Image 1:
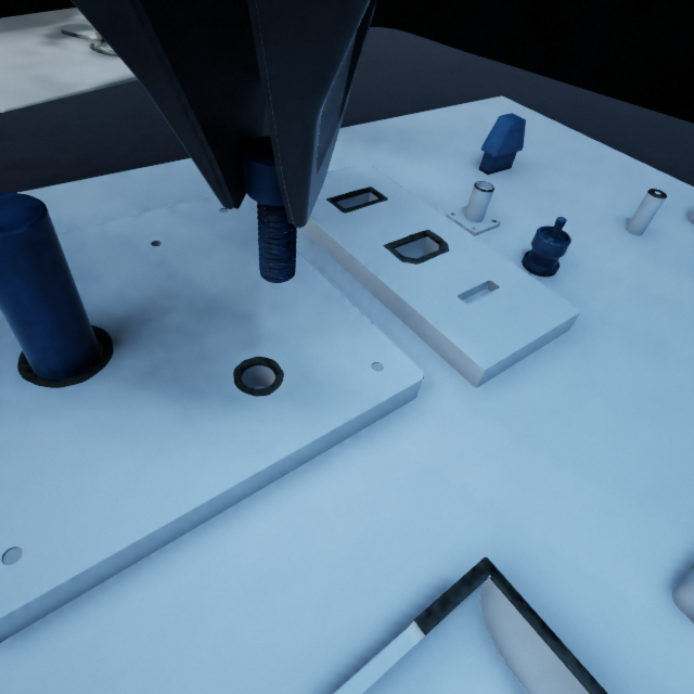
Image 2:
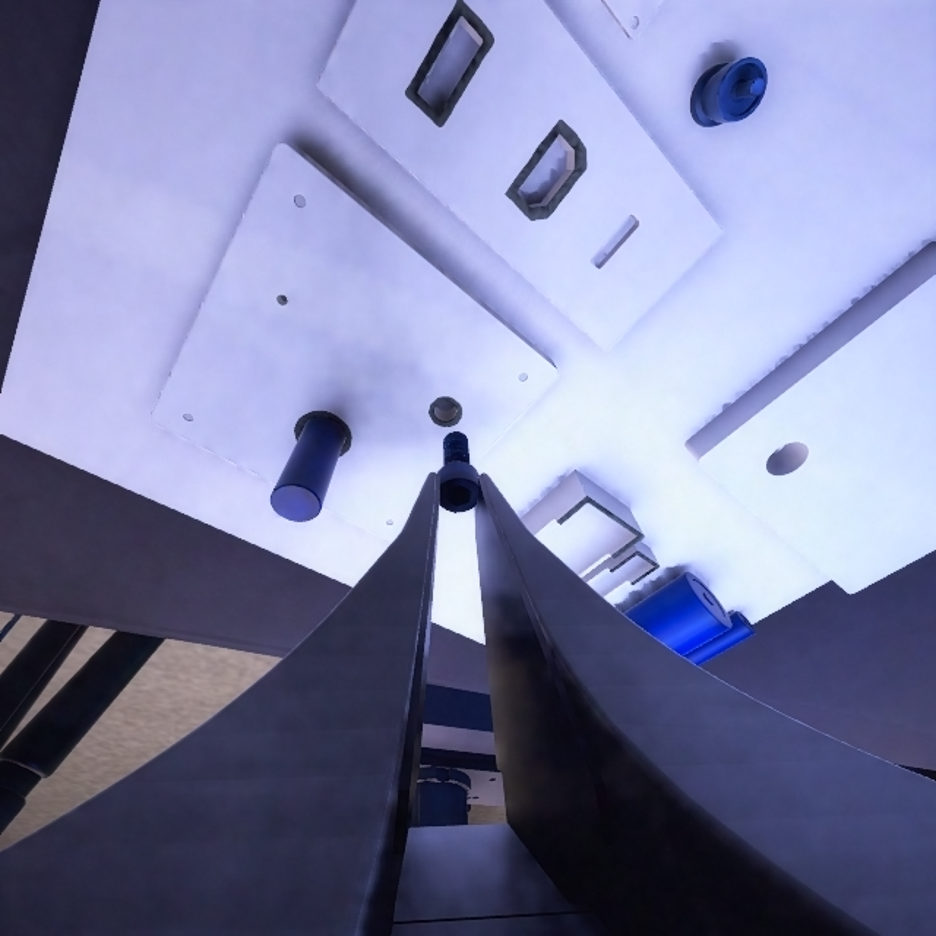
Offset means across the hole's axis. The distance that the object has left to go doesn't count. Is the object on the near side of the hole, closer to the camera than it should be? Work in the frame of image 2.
Yes
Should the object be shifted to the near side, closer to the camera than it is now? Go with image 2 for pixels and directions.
No
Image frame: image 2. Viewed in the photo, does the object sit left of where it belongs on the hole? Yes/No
No
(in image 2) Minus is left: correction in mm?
-3.1 mm
